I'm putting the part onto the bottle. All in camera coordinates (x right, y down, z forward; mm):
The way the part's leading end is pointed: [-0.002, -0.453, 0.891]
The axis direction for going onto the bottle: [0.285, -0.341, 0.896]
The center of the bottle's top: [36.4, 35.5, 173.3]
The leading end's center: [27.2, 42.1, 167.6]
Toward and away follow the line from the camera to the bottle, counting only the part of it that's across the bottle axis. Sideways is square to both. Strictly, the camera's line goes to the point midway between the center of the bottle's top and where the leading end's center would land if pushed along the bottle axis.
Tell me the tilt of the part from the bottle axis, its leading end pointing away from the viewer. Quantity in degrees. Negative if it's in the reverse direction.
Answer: -4
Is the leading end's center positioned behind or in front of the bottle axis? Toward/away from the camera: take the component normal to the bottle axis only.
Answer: Behind
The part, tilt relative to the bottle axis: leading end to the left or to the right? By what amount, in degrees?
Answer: Left, 17°
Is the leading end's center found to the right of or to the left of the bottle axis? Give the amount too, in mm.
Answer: Left, 6.1 mm
